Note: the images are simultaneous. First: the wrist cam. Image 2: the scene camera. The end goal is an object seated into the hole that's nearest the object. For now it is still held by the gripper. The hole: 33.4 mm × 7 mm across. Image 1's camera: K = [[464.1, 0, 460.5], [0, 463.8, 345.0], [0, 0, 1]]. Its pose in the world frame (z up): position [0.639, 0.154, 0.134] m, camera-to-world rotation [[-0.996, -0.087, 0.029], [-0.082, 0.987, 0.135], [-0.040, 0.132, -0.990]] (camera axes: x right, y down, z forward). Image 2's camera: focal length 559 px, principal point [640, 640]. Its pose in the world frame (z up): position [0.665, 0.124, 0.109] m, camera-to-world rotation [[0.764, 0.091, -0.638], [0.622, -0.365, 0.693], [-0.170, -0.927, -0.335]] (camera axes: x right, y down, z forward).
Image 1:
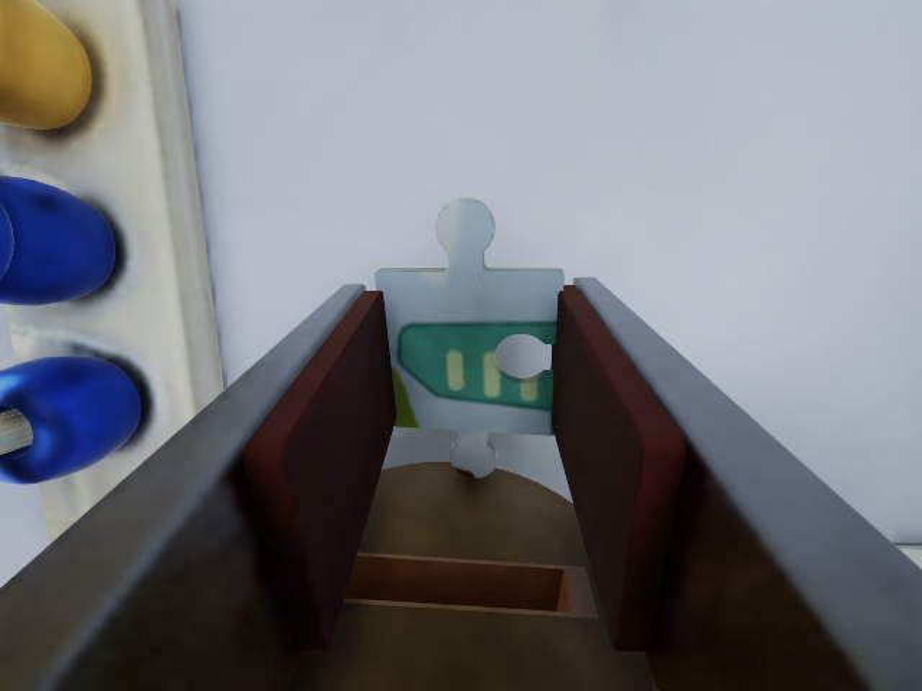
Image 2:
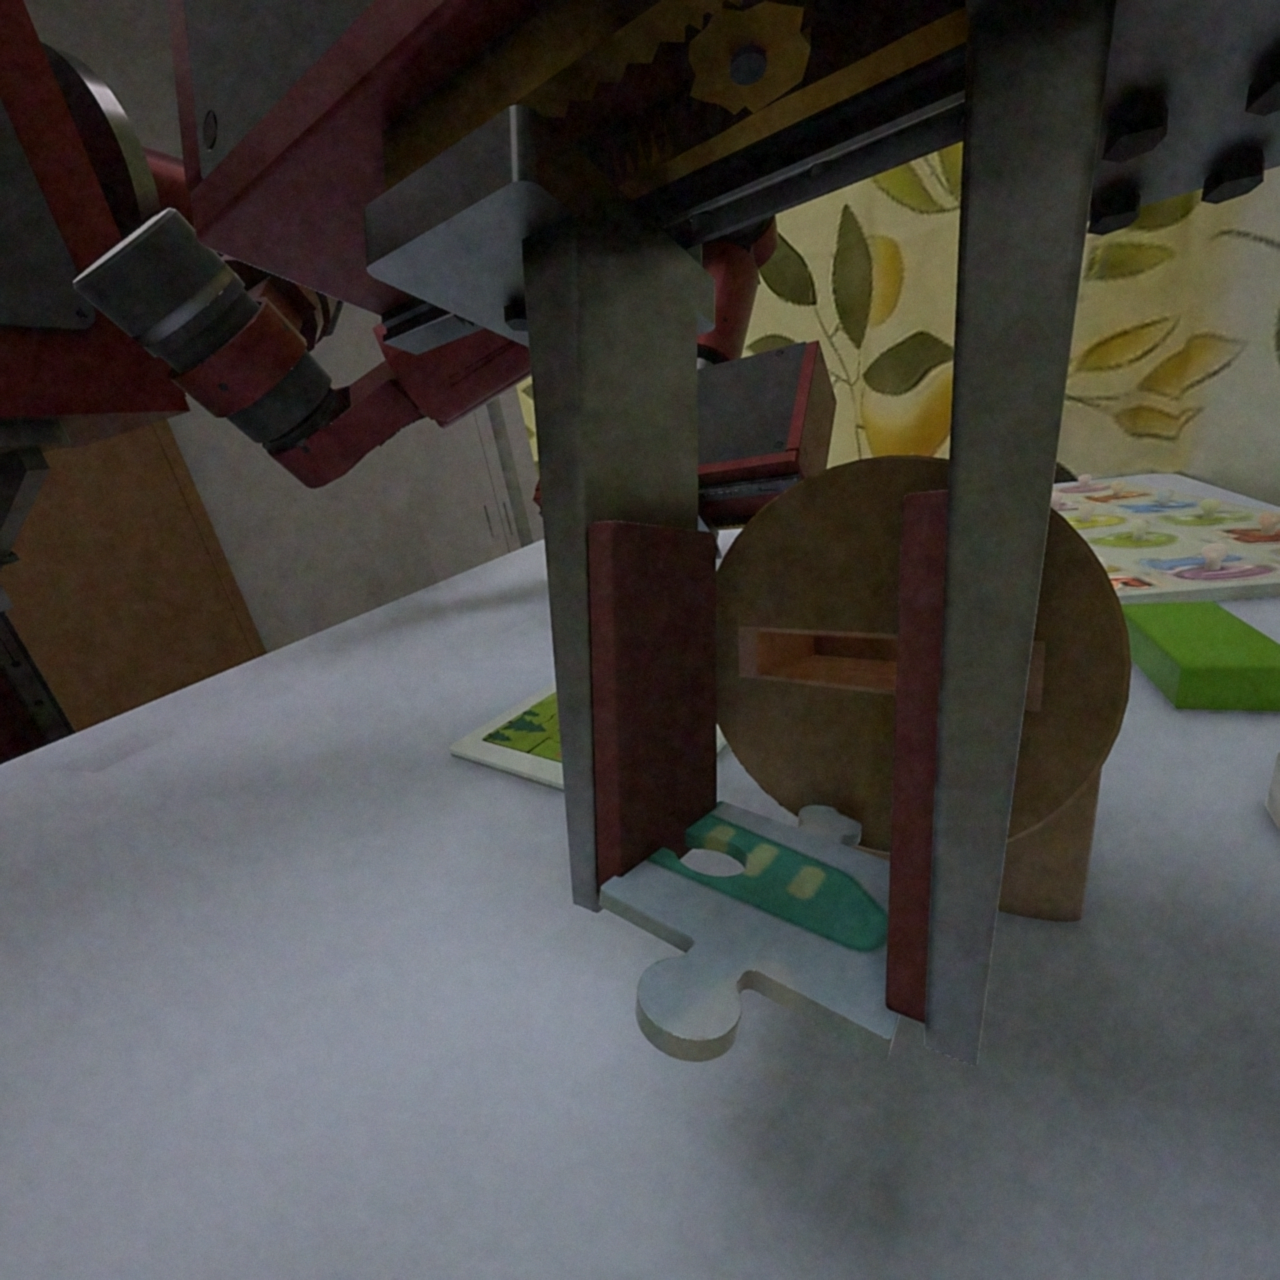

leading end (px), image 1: [474, 474]
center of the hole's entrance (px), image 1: [448, 582]
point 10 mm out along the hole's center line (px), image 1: [451, 526]
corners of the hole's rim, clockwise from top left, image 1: [335, 554], [564, 568], [573, 612], [320, 596]
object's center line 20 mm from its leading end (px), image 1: [470, 379]
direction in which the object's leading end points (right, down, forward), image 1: [0.04, 0.91, 0.42]
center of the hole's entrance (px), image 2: [866, 662]
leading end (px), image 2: [837, 815]
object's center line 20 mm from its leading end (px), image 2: [791, 873]
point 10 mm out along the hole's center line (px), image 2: [840, 673]
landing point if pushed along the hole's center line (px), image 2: [838, 814]
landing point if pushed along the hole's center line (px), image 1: [474, 476]
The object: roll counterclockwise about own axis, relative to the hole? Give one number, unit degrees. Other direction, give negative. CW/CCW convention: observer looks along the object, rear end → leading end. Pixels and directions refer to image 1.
-7
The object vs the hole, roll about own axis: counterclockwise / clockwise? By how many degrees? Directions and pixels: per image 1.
7 deg clockwise
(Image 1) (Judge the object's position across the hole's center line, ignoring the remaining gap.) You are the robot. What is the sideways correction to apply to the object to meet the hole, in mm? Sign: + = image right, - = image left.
-3.0 mm
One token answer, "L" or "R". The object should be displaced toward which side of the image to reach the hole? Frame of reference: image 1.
L
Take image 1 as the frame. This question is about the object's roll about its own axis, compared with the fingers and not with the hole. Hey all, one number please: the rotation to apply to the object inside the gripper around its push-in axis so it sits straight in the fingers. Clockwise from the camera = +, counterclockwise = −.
-7°
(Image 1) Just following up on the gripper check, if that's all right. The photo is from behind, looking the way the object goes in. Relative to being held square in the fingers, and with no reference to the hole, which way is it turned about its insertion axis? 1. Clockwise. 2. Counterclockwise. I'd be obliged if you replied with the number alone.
1
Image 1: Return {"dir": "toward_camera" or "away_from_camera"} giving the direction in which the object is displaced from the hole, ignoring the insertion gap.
{"dir": "away_from_camera"}
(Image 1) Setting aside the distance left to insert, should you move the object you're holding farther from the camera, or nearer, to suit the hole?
Nearer
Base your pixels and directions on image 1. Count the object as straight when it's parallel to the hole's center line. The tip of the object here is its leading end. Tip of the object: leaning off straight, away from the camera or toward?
Away
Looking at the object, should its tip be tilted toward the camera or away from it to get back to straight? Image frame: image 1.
toward
